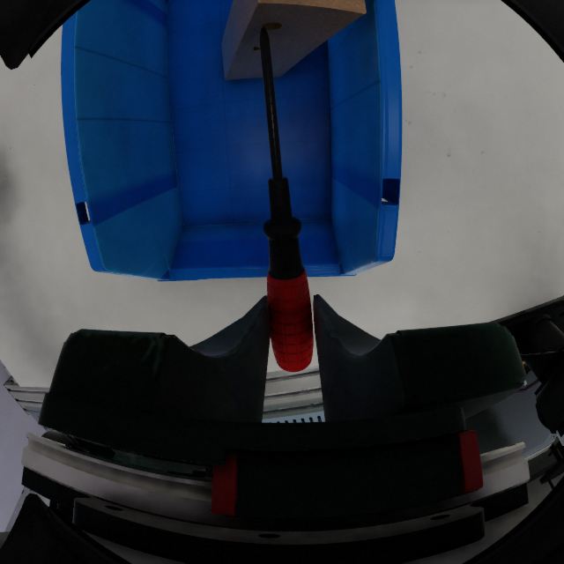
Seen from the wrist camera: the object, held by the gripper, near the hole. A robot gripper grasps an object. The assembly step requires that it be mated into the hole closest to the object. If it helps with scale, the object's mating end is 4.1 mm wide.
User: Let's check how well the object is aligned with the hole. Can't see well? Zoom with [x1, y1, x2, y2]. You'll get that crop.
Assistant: [210, 10, 310, 110]
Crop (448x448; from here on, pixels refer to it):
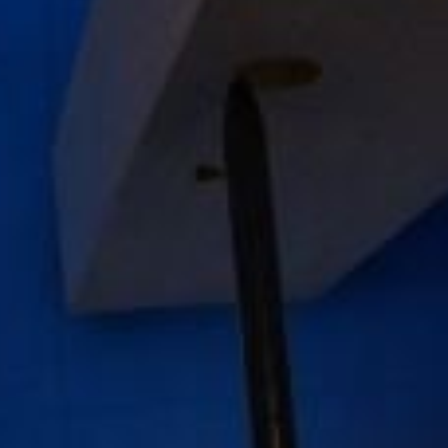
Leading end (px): [238, 80]
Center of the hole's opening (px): [276, 74]
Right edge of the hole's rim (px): [322, 70]
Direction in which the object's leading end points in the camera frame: [-0.09, -0.87, -0.48]
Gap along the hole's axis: 2.1 mm
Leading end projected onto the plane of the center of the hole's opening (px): [236, 61]
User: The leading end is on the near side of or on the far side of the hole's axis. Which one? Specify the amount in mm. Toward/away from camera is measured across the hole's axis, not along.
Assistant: 4.0 mm to the near side
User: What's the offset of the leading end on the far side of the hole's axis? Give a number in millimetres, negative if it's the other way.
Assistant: -4.0
